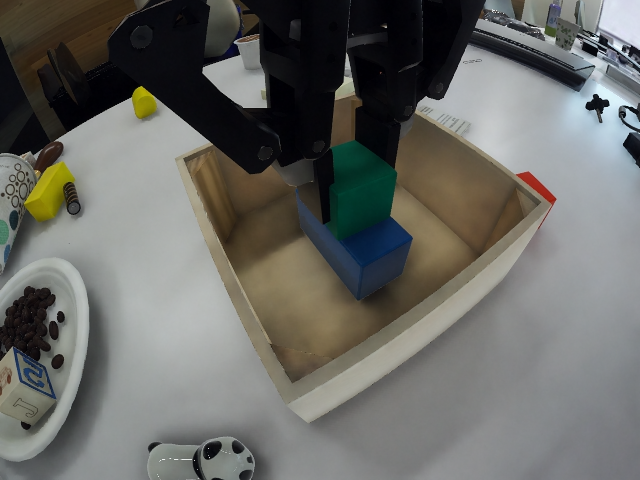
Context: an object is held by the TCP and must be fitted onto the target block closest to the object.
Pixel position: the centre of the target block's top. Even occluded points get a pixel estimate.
[350, 210]

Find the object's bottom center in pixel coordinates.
[348, 208]

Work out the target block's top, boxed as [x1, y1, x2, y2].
[293, 168, 414, 268]

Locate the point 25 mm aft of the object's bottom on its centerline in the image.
[348, 167]

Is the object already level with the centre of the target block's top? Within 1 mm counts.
yes

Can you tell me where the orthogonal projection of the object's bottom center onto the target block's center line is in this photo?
[350, 209]

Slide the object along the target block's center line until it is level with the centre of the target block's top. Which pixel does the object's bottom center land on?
[348, 209]

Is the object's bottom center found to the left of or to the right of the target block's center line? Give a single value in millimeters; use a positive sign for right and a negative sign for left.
-1

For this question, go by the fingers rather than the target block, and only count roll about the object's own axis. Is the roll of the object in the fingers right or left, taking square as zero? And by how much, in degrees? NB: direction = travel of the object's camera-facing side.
left, 5°

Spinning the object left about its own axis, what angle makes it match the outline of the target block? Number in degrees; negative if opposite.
-3

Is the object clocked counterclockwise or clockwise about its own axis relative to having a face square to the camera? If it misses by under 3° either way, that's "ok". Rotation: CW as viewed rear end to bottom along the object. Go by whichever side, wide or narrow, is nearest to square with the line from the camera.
counterclockwise
